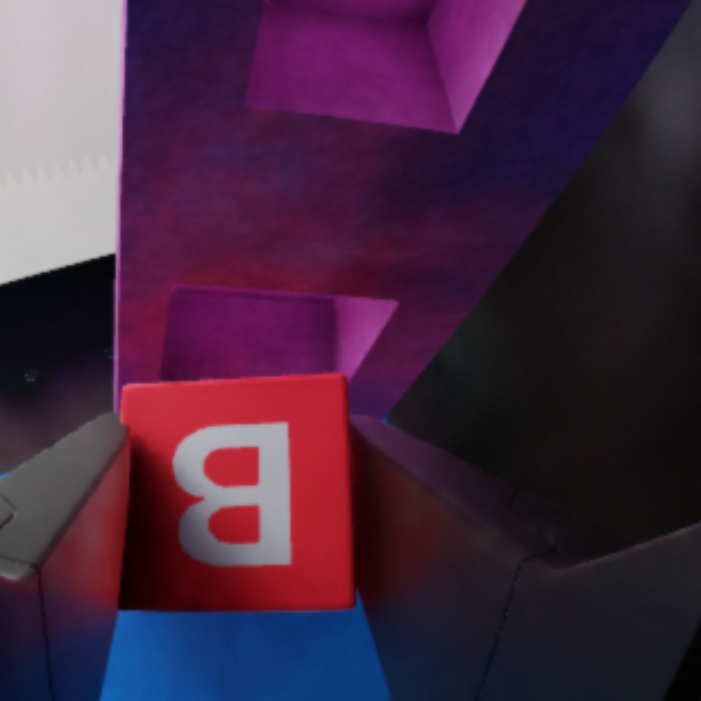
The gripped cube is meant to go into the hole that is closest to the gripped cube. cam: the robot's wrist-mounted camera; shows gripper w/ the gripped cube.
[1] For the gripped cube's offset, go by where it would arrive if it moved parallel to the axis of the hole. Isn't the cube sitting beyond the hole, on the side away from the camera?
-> Yes
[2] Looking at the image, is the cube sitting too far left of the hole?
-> Yes
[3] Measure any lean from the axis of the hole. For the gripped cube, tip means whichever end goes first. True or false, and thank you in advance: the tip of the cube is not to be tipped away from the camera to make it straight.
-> False
